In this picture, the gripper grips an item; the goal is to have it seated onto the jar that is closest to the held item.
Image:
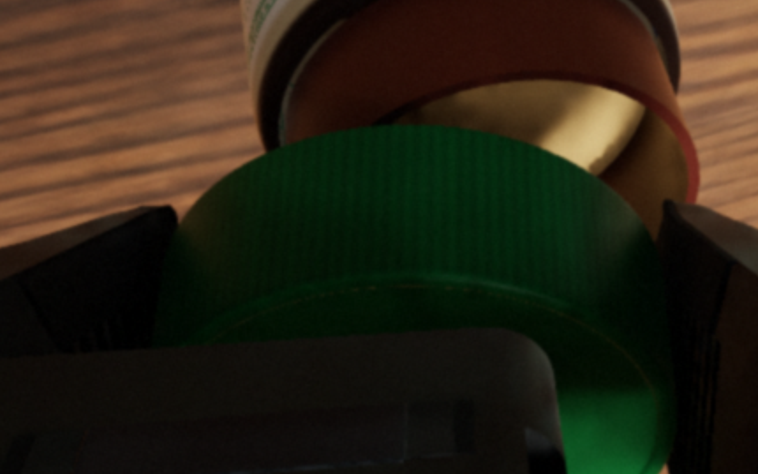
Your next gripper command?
Swing the item's back end 9° right and 4° farther from the camera, pivoting on its leading end. Move the item 15 mm right and 3 mm farther from the camera. Then push it straight on.
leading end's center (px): [417, 303]
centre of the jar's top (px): [504, 219]
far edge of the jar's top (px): [525, 332]
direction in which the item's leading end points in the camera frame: [-0.06, -0.77, 0.64]
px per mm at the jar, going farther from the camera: 4.3
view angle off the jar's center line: 51°
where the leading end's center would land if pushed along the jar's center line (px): [402, 228]
